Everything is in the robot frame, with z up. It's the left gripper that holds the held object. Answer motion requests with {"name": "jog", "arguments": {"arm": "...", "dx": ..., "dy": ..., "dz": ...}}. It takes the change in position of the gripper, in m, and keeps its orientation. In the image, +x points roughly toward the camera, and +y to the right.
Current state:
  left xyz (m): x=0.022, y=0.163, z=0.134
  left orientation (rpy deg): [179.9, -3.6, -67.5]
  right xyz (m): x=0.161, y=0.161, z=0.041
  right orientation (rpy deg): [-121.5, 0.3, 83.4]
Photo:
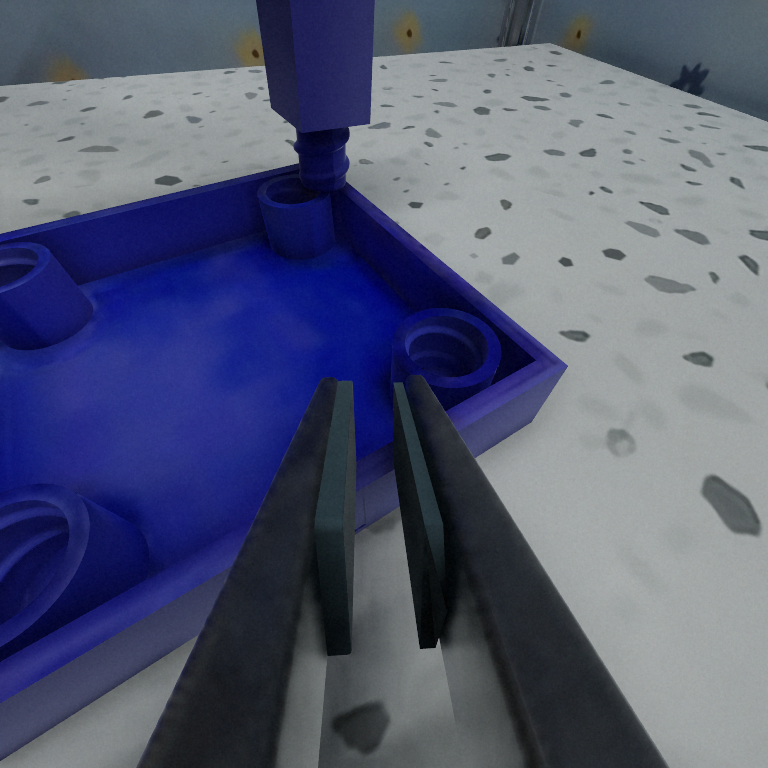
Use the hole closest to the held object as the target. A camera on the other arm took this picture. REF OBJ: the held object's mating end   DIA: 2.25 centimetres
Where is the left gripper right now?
x=0.022, y=0.163, z=0.134
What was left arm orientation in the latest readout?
[179.9, -3.6, -67.5]
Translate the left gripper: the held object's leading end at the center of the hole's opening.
{"name": "jog", "arguments": {"arm": "left", "dx": 0.003, "dy": -0.014, "dz": -0.002}}
